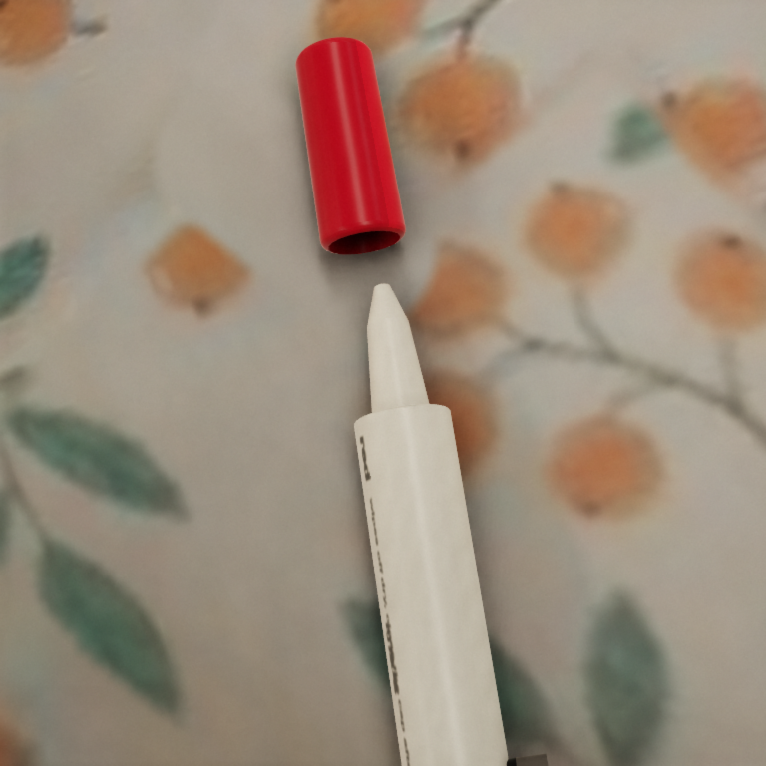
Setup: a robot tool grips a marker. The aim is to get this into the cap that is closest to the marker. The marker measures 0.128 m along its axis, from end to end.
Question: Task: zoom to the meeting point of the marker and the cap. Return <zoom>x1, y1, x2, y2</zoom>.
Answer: <zoom>230, 190, 480, 440</zoom>
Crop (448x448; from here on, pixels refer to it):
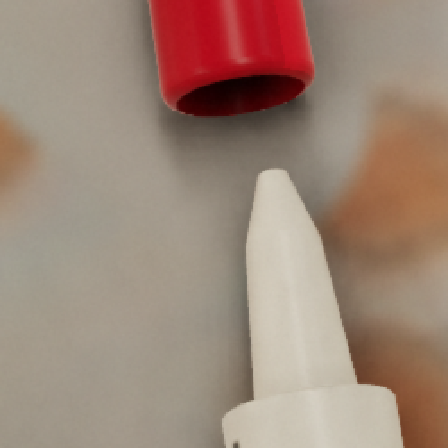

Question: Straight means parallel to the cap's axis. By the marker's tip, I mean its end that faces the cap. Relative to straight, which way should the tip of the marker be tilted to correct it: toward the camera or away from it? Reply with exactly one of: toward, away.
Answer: toward

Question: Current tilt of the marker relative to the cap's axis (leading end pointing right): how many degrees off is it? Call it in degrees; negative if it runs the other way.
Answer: 0.8

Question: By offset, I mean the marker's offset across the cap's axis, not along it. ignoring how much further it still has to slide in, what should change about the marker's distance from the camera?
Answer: make it closer

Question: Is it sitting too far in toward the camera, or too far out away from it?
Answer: Too far out away from it

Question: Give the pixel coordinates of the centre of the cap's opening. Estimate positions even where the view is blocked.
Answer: x=240, y=96

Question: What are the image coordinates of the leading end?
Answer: x=272, y=173

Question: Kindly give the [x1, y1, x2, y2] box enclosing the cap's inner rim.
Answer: [176, 74, 305, 116]

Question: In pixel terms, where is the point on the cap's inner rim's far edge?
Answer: x=243, y=113

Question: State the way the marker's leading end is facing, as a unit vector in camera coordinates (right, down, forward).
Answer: [-0.14, -0.95, 0.26]

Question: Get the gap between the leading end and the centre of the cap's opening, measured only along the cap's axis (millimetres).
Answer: 8 mm

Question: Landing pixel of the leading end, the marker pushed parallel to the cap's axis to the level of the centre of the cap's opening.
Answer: x=260, y=103
